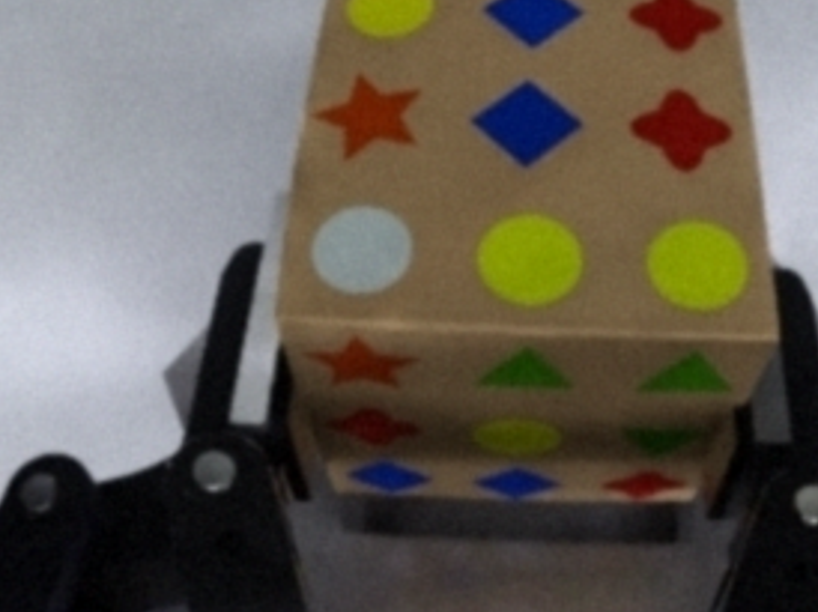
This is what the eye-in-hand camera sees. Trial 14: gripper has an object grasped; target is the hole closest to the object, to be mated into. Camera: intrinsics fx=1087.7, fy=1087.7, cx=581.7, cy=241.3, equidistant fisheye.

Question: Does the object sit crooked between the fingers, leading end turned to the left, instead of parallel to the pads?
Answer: no

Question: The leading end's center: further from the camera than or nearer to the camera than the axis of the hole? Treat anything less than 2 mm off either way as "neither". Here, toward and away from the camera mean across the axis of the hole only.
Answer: neither

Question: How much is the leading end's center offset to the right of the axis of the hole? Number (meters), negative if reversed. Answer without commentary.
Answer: -0.0004

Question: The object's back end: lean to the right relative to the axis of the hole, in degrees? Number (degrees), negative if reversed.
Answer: 0

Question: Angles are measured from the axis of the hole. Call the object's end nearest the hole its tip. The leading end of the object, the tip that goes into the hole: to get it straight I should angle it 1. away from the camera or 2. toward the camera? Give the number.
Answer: 2

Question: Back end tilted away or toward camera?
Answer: toward

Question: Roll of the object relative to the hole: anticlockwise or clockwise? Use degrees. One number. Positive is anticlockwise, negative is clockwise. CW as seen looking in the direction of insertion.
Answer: 1
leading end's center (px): (521, 339)
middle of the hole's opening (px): (523, 388)
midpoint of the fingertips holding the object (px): (525, 223)
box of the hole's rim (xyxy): [338, 253, 699, 544]
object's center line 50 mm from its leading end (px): (524, 148)
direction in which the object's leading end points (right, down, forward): [-0.05, 0.53, 0.85]
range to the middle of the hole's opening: 18.3 cm
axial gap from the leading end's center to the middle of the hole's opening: 0.0133 m
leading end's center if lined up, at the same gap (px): (523, 343)
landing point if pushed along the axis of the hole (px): (521, 384)
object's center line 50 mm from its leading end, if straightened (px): (522, 107)
